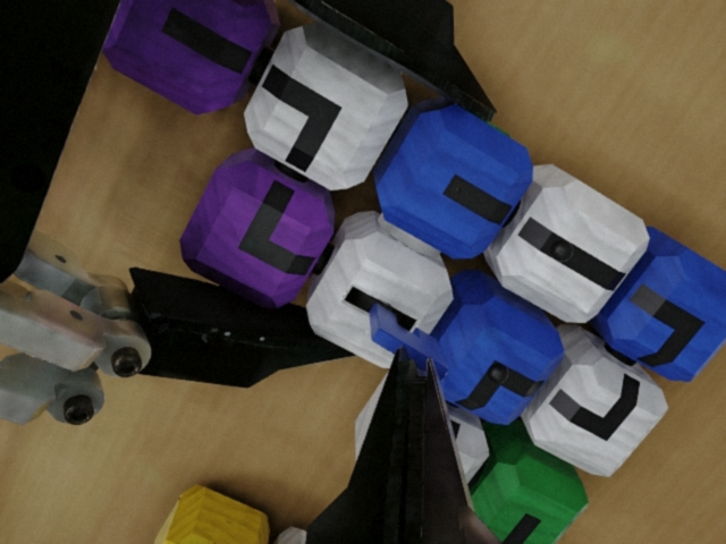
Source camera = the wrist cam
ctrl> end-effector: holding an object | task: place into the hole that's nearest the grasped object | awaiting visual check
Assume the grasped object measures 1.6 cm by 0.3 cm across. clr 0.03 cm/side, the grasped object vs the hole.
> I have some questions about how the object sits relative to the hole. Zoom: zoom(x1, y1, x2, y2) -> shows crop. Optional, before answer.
zoom(300, 230, 510, 440)
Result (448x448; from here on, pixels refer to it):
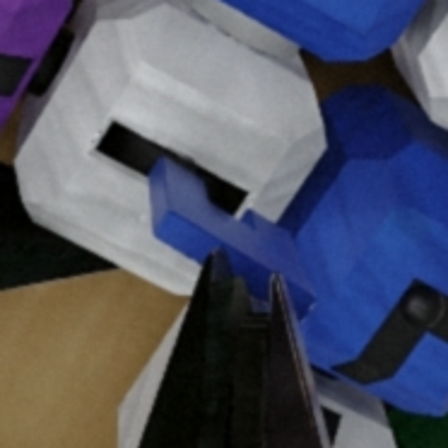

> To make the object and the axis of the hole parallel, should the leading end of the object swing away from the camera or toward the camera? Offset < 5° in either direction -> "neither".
Toward

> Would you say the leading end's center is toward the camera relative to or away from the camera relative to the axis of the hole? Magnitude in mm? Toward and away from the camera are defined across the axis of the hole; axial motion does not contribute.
Away, 3.2 mm

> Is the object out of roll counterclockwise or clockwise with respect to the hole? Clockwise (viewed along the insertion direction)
Clockwise

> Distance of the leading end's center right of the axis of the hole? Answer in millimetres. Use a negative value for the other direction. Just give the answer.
4.2

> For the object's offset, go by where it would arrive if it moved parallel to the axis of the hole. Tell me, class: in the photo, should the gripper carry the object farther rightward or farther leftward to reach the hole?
It should carry it farther leftward.

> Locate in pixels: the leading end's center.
(216, 198)

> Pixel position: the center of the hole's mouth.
(172, 173)

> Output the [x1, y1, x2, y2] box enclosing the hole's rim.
[94, 121, 249, 223]

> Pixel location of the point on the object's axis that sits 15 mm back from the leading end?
(228, 242)

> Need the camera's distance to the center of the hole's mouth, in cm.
14.3 cm

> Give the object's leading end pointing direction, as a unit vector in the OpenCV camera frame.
[-0.01, -0.20, 0.98]

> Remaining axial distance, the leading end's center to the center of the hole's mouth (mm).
1.1 mm

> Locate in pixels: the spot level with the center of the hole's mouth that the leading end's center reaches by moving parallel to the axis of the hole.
(216, 193)

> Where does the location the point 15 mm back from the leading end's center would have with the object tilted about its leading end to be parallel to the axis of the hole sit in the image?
(230, 264)
